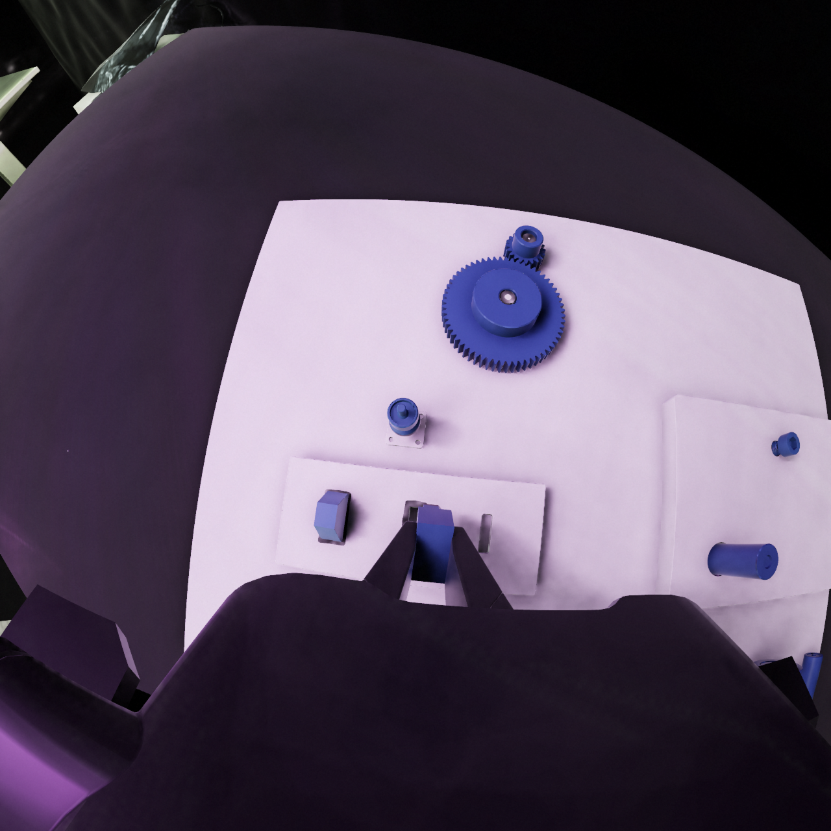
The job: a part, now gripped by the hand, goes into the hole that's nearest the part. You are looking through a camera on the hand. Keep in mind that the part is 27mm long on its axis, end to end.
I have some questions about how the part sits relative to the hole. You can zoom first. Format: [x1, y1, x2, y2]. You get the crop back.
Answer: [380, 460, 480, 560]
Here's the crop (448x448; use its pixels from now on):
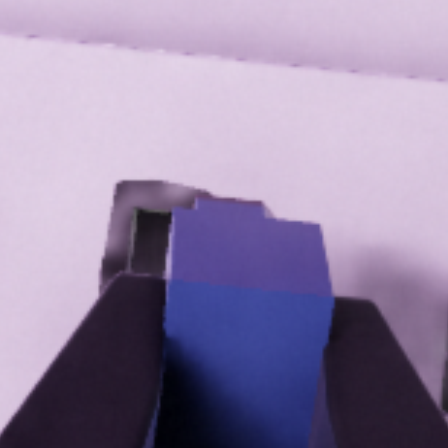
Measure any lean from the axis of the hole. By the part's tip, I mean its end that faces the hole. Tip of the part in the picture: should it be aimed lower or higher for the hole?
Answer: lower
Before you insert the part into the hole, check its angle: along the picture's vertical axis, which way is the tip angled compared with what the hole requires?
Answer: Up
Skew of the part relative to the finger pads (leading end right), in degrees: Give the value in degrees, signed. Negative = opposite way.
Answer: 0
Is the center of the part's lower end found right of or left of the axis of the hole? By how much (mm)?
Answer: 5.5 mm right
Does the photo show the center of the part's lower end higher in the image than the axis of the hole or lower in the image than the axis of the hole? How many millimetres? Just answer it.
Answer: 1.7 mm higher
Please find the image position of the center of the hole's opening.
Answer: [171, 305]
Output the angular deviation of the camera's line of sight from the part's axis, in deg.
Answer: 21
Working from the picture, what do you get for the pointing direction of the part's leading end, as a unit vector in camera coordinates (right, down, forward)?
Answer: [0.02, -0.11, 0.99]
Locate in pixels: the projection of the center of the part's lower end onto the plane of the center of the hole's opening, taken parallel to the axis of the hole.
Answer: [229, 287]
